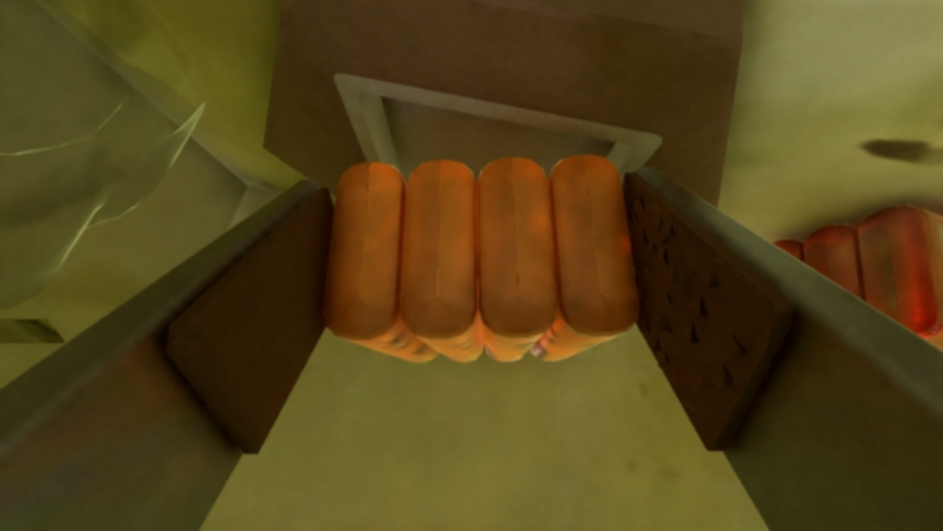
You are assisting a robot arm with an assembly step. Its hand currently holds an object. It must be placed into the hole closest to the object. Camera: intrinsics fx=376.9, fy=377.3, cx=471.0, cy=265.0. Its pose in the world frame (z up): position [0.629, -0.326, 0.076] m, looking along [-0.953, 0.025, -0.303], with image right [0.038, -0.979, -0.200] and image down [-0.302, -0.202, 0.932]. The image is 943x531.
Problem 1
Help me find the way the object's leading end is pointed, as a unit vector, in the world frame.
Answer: [-0.01, 0.21, -0.98]
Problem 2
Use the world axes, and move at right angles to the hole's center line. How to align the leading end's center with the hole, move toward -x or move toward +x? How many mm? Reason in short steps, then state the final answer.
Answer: Move to the right ≈ -0.7 mm, along [-0.03, -1.00, 0.00]
Move away from the viewer ≈ 6.0 mm, along [-1.00, 0.03, 0.00]
x: -0.7 × -0.03 + 6.0 × -1.0 = -6.0 mm
=> 6.0 mm -x
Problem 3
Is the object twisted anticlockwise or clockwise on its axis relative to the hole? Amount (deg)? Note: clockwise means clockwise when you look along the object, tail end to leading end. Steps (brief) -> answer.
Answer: Across its leading end, its midline runs from [387, 223] to [575, 218]
Matched to the hole, that would run from [385, 220] to [573, 222]
So it's rolled about 5° anticlockwise
=> 5° anticlockwise
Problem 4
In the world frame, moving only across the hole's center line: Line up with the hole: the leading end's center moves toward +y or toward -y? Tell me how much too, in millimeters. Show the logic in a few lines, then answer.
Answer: Move to the right ≈ -0.7 mm, along [-0.03, -1.00, 0.00]
Move away from the viewer ≈ 6.0 mm, along [-1.00, 0.03, 0.00]
y: -0.7 × -1.0 + 6.0 × 0.03 = 0.9 mm
=> 0.9 mm +y
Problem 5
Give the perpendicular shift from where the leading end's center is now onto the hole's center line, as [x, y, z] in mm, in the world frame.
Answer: [-6.0, 0.9, 0.0]
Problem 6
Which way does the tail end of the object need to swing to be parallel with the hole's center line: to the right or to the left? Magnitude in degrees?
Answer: 12° left
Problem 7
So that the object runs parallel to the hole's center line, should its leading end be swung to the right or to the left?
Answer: right
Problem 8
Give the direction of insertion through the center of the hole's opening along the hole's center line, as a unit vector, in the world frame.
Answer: [0.00, 0.00, -1.00]
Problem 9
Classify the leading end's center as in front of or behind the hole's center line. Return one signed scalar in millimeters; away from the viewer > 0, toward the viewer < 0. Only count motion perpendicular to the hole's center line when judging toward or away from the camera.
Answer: -6.0
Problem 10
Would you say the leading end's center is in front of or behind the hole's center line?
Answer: in front
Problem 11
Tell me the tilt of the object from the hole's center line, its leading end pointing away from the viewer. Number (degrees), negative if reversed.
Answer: 1
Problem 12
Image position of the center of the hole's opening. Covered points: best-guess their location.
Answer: [484, 194]
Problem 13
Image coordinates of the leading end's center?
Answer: [480, 221]
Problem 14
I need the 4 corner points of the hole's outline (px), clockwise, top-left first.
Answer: [355, 90], [637, 146], [556, 252], [399, 220]
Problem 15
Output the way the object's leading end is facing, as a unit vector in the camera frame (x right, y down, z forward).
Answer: [-0.01, -0.95, 0.31]
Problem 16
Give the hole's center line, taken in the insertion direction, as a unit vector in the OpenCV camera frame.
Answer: [0.20, -0.93, 0.30]
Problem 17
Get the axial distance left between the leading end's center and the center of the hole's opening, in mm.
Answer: 12.7
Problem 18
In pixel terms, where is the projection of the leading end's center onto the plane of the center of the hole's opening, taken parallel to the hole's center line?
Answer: [487, 185]
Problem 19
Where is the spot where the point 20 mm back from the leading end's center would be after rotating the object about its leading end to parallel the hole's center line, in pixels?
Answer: [467, 282]
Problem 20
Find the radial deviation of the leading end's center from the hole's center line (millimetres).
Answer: 6.0
